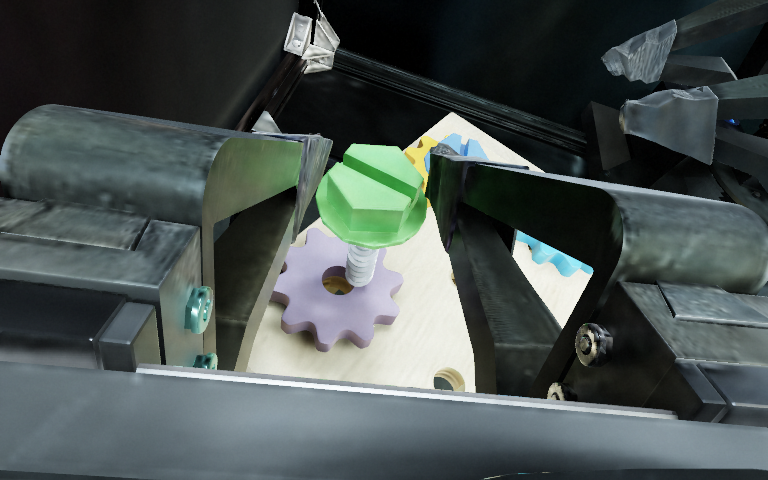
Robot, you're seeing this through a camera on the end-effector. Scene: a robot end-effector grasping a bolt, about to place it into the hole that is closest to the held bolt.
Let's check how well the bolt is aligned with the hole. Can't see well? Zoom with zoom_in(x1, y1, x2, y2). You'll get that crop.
zoom_in(280, 190, 420, 330)
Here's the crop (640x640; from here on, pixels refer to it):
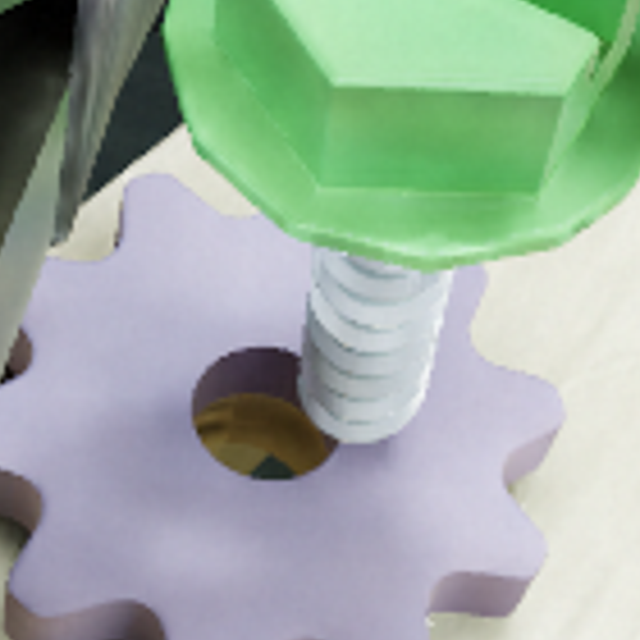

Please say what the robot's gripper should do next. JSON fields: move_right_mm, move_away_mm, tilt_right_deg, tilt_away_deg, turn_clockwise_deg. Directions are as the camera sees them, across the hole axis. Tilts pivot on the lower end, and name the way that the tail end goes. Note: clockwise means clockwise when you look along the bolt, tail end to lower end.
{"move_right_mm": -7.0, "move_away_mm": -3.2, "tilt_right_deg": 5, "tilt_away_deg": 5, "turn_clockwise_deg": 0}

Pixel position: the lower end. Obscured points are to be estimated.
[360, 389]

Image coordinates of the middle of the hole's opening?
[268, 411]

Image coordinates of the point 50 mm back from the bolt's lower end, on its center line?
[424, 35]

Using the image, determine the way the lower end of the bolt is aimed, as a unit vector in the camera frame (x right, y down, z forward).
[-0.13, 0.53, 0.84]

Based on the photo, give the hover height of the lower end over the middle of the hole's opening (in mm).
2.9 mm

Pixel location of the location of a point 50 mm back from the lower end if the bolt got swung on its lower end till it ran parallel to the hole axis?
[498, 10]

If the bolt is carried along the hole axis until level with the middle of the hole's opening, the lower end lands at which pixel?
[354, 406]
